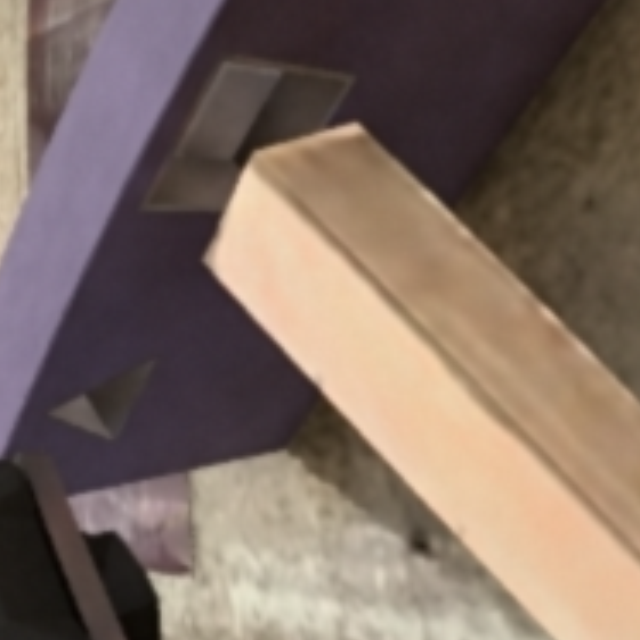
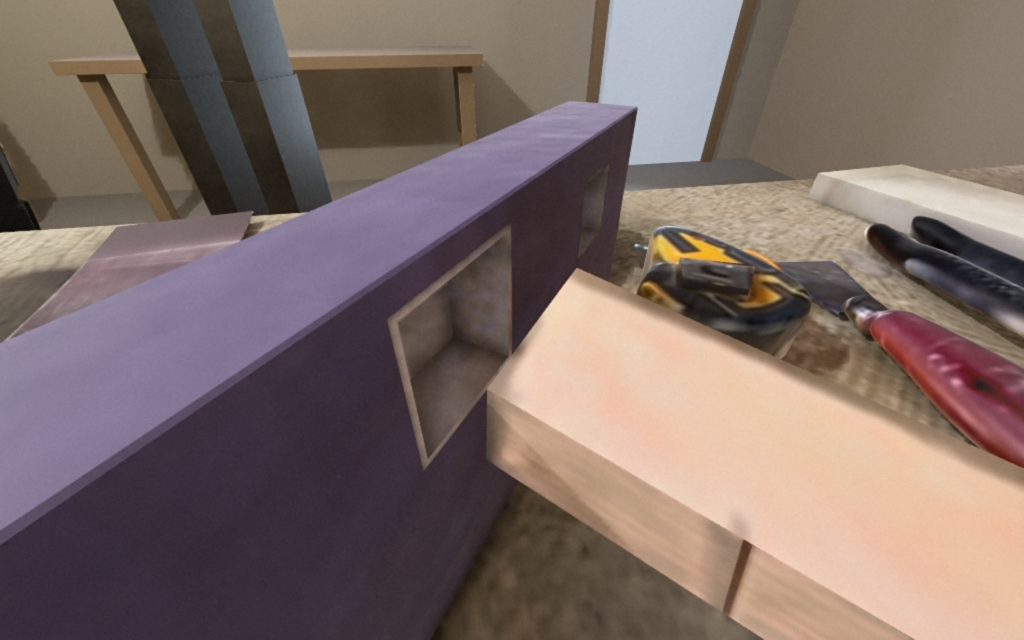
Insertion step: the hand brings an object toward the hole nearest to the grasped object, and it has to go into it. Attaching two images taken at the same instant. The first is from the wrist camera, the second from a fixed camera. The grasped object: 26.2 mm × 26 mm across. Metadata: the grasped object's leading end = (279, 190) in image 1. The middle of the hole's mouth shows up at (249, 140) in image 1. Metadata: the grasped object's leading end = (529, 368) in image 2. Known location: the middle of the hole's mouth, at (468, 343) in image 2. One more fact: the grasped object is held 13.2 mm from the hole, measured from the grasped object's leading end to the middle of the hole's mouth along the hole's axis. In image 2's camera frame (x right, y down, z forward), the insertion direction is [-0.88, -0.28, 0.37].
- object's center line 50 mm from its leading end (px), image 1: (473, 389)
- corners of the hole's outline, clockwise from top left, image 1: (224, 61), (347, 81), (270, 206), (148, 204)
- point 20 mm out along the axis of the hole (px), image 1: (308, 208)
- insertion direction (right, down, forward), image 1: [-0.60, -0.73, 0.33]
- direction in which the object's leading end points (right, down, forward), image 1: [-0.68, -0.72, 0.16]
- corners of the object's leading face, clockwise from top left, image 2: (576, 267), (554, 356), (486, 459), (487, 388)
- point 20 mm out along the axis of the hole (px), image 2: (569, 380)
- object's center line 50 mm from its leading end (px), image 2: (853, 545)
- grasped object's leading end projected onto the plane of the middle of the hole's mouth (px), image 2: (463, 344)
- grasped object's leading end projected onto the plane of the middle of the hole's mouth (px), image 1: (242, 146)
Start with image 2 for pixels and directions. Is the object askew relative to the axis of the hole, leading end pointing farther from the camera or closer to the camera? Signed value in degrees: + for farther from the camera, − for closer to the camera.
-6
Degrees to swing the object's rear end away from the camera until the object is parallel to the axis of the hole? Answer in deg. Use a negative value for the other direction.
-6
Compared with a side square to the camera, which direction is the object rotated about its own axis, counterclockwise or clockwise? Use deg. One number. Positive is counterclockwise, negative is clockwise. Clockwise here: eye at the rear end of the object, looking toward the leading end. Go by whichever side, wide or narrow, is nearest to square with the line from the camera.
-30
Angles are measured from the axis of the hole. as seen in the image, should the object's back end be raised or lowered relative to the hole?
it should be raised.
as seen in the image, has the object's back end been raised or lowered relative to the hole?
it's been lowered.
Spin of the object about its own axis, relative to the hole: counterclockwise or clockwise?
counterclockwise
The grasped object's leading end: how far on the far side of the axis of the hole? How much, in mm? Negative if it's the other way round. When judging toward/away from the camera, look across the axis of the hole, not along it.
-1.7
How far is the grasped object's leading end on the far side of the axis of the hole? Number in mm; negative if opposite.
-1.7
